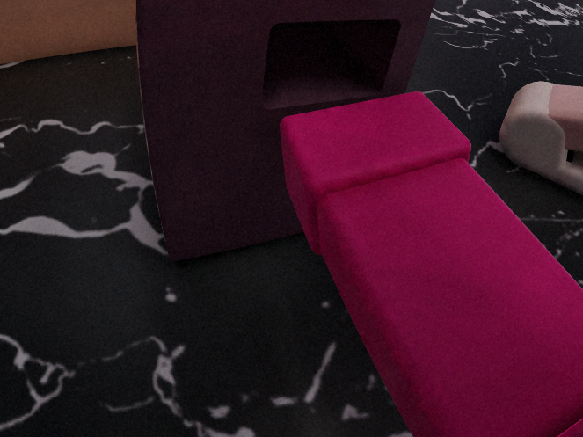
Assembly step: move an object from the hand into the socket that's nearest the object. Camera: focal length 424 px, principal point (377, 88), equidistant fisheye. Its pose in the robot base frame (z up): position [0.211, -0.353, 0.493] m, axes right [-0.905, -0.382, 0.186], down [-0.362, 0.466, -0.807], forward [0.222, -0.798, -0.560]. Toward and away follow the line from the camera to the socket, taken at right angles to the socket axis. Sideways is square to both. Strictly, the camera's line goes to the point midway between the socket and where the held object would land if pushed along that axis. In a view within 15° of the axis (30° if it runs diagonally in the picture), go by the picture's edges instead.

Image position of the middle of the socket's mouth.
(332, 63)
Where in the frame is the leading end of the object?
(352, 138)
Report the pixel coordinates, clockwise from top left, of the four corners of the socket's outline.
(270, 23), (403, 19), (380, 94), (260, 110)
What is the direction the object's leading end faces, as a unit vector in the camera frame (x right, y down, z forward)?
[-0.41, -0.49, 0.77]
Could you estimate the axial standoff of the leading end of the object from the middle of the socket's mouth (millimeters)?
19
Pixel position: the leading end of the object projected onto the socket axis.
(380, 124)
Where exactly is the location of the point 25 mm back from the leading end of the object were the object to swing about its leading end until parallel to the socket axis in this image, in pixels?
(439, 258)
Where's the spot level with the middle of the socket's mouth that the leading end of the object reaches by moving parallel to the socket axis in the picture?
(308, 74)
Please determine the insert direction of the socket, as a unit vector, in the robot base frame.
[0.80, -0.61, 0.00]
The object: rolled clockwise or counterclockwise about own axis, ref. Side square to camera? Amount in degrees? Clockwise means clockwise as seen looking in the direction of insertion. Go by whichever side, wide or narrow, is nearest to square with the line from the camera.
26° clockwise
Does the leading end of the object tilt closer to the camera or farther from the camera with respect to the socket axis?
Farther
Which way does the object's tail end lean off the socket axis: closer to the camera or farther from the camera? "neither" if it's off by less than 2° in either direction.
Closer
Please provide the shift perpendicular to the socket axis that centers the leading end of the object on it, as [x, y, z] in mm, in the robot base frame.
[-3.1, -4.0, 1.7]
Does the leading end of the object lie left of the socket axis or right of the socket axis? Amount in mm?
5 mm left
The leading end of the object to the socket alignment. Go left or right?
Right
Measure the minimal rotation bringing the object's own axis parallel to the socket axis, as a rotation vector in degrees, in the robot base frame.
[-4, -5, 7]
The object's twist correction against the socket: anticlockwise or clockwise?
The twist correction is clockwise.
